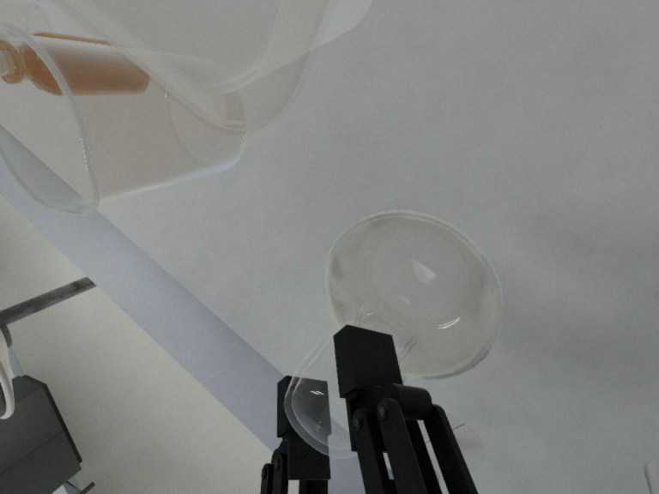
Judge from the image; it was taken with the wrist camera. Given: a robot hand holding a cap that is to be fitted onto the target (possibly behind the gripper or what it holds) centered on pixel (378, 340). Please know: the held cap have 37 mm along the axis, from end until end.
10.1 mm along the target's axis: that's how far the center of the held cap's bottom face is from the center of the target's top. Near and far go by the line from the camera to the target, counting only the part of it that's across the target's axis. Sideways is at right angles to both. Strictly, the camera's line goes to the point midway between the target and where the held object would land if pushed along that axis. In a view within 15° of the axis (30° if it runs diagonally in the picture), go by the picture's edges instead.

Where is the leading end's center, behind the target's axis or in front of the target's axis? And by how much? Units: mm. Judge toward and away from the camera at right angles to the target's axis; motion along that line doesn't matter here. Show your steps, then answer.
Leading end at (365, 357), target at (378, 340)
Gap along the axis ≈ 10.1 mm
Pushed straight on, it lands at (374, 342)
Its miss has a component of 3.9 px away from the viewer
Scale that way ≈ 1.86 px/mm
Offset = 3.9 / 1.86 = 2.1 mm
Answer: 2.1 mm behind

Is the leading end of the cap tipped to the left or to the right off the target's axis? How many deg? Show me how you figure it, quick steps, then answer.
Leading end at (365, 357)
30 mm back along its center line: (327, 412)
If it were straight, that would be at (329, 412)
The difference has a component of 1.9 px to the left
At about 3.23 px/mm, that's 1.9 / 3.23 = 0.6 mm
Its rear end leans asin(0.6 / 30) = 1° that way, so its leading end points to the right
Answer: 1° right
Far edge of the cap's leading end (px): (349, 381)
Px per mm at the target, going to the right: 2.5
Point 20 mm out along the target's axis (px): (359, 371)
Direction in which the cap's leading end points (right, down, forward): [0.49, -0.34, 0.80]
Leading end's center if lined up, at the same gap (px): (369, 355)
